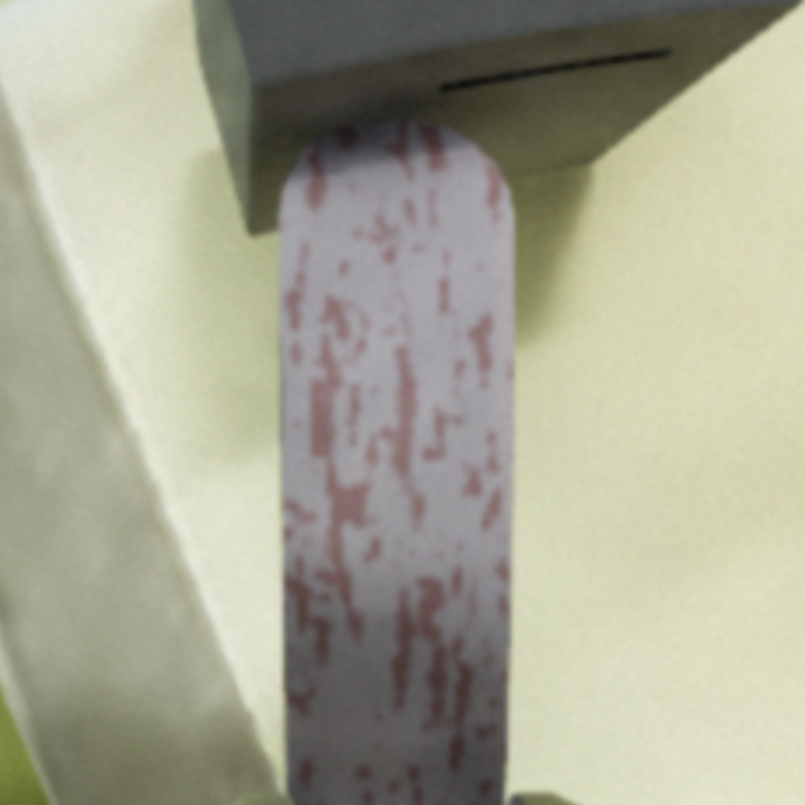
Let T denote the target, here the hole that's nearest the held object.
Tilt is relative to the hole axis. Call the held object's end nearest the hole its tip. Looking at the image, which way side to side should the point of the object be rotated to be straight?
Left
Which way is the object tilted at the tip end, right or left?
Right
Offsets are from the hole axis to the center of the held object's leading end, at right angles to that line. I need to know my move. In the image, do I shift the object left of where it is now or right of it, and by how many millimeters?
Right of it, 14.3 mm
